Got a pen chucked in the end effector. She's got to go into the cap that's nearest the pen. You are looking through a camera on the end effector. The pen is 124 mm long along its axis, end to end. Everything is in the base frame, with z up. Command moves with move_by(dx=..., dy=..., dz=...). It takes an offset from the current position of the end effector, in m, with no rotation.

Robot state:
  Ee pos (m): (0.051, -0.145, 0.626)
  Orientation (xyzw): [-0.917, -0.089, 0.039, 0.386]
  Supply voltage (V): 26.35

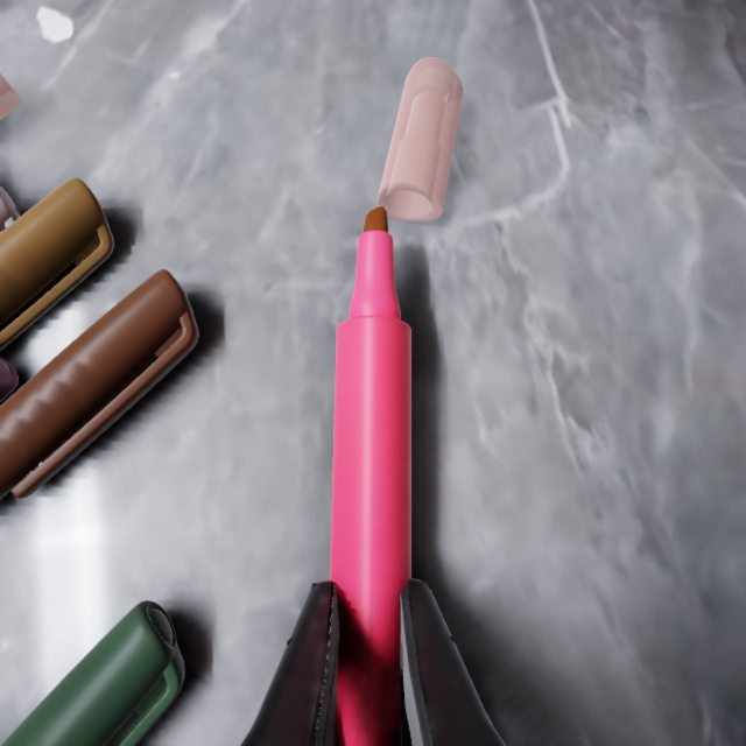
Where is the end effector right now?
(0.051, -0.145, 0.626)
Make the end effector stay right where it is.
move_by(dx=0.000, dy=0.000, dz=0.000)
